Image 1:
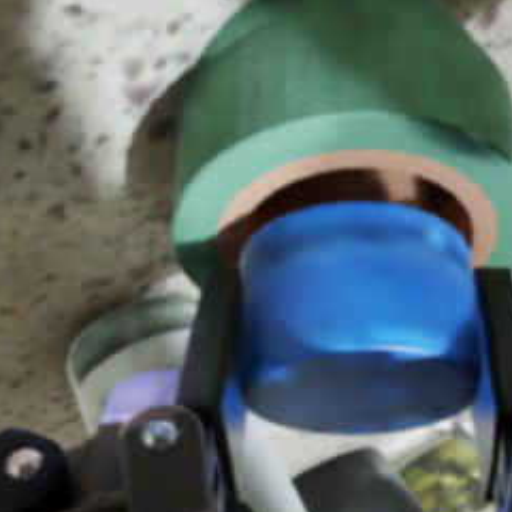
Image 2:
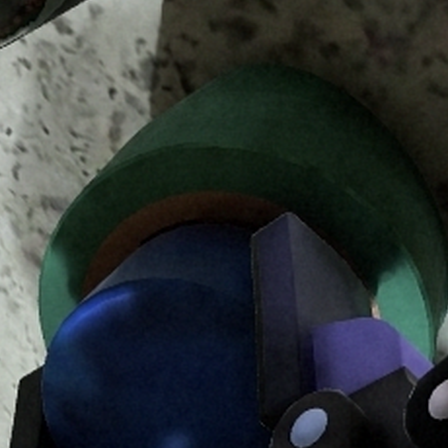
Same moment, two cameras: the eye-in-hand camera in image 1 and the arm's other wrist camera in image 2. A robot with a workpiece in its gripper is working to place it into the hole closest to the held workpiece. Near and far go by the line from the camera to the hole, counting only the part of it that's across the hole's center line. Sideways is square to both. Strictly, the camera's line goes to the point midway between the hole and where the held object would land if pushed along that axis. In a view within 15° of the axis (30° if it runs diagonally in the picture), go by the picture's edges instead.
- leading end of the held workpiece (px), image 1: [354, 260]
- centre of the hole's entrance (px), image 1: [356, 245]
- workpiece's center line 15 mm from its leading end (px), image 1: [357, 336]
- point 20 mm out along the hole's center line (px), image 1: [363, 341]
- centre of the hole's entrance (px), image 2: [228, 337]
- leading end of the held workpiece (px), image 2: [225, 343]
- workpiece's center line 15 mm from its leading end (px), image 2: [198, 382]
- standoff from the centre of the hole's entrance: 0.003 m
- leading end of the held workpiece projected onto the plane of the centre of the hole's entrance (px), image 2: [229, 334]
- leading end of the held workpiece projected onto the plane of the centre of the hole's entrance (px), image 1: [353, 246]

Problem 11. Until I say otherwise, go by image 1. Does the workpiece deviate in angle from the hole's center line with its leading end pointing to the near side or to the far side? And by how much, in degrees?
6° to the near side

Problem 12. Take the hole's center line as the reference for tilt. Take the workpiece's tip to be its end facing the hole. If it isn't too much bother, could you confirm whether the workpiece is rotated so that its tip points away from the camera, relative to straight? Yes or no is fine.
No

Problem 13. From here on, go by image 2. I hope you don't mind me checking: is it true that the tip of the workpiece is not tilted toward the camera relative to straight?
Yes

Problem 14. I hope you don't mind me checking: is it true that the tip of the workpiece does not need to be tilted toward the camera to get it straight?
No
